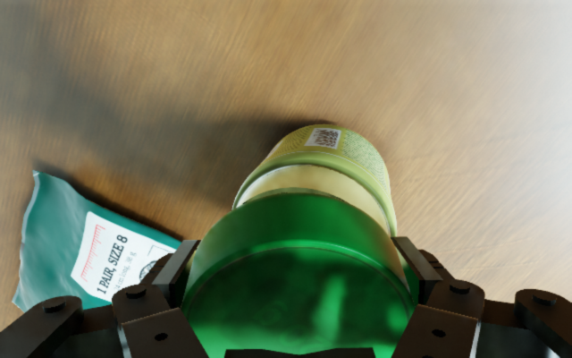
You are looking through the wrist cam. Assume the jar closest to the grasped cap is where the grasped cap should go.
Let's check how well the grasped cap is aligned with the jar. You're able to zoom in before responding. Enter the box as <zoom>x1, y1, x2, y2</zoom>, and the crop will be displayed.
<zoom>150, 68, 440, 358</zoom>
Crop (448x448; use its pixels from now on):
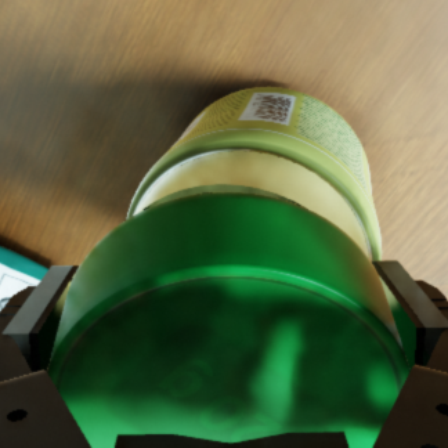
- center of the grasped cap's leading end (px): (225, 332)
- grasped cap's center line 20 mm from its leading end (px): (227, 406)
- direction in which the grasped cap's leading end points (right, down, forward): [0.00, -0.45, 0.89]
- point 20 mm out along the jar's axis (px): (215, 366)
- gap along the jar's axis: 9 mm
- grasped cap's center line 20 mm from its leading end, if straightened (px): (206, 398)
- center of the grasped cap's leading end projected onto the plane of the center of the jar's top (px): (232, 307)

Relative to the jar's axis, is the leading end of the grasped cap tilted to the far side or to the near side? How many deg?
near side, 2°

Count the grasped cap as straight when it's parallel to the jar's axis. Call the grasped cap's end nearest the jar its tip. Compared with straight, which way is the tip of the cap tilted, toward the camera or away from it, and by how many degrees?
Toward the camera, 2°

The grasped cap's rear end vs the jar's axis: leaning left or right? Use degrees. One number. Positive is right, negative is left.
12

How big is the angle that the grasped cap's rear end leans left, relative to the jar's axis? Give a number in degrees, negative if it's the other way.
-12
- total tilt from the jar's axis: 12°
